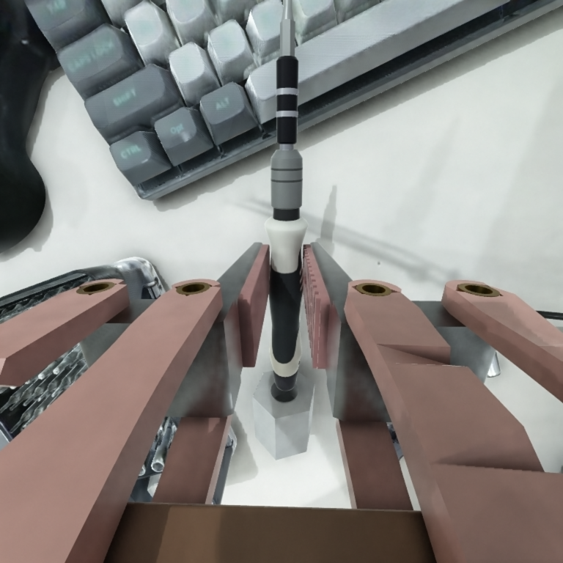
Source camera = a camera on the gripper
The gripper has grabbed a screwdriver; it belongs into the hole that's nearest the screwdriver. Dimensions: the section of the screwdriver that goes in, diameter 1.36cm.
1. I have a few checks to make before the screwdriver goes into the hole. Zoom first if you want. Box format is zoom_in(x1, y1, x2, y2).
zoom_in(220, 320, 330, 430)
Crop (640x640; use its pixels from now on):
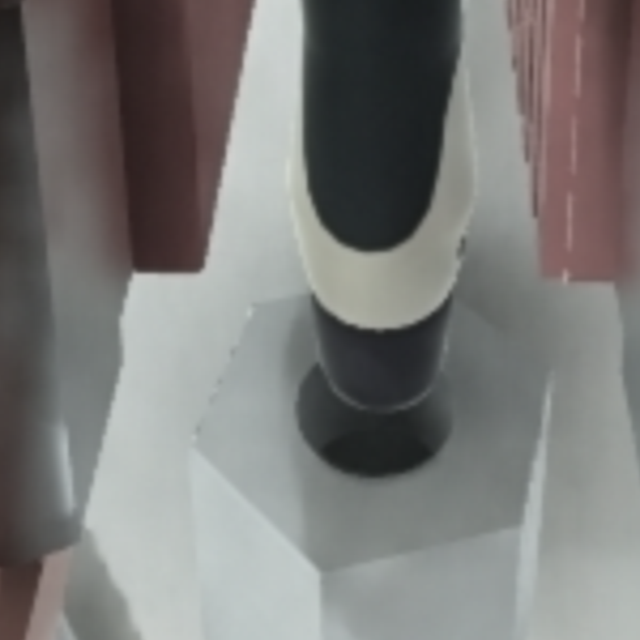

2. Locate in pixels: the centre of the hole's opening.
[375, 405]

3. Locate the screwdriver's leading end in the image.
[381, 375]

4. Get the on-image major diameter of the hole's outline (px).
159 px

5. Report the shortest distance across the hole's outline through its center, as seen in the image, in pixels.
136 px

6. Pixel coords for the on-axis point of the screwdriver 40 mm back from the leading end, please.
[383, 54]

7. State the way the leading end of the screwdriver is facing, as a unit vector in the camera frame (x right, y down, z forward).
[0.00, 0.87, 0.49]

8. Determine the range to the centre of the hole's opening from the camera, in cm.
15.4 cm

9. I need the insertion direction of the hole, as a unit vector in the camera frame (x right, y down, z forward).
[0.00, 0.90, 0.44]

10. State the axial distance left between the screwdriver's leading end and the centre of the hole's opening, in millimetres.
4.8 mm

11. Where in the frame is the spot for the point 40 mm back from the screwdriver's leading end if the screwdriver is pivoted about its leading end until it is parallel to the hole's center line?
[383, 37]

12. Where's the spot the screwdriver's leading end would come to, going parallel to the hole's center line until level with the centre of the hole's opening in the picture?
[380, 409]

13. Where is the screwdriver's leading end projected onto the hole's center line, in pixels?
[375, 370]

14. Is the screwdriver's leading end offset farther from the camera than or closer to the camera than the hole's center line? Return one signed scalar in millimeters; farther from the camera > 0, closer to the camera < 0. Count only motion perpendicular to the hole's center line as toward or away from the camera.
-0.5

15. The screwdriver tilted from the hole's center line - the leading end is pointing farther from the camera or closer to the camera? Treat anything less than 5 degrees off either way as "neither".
neither

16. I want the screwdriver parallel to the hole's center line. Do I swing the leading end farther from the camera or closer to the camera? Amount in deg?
Closer, 3 degrees

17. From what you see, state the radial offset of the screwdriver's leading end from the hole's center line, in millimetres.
0.7 mm
